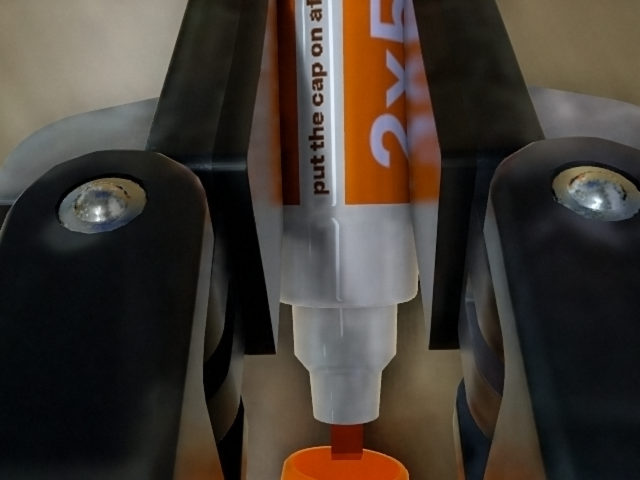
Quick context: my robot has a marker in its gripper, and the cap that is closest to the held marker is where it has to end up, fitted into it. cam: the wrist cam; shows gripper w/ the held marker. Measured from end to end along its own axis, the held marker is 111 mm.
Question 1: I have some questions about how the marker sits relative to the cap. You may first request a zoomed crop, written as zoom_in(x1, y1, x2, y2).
zoom_in(160, 140, 500, 480)
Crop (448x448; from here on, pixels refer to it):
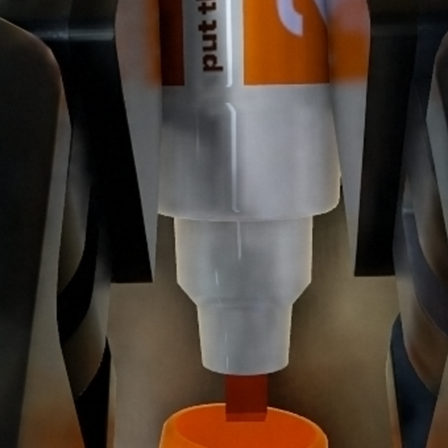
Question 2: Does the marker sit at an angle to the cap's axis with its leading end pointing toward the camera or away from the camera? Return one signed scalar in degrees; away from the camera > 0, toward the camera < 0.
+1
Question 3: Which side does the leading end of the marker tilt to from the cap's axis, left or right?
Right
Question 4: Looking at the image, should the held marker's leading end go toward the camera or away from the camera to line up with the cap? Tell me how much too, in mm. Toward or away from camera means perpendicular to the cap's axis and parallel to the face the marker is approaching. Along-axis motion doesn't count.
Away, 5 mm
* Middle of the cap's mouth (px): x=245, y=428
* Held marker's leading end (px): x=245, y=427
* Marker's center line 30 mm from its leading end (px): x=241, y=77
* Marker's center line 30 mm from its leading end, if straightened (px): x=272, y=78
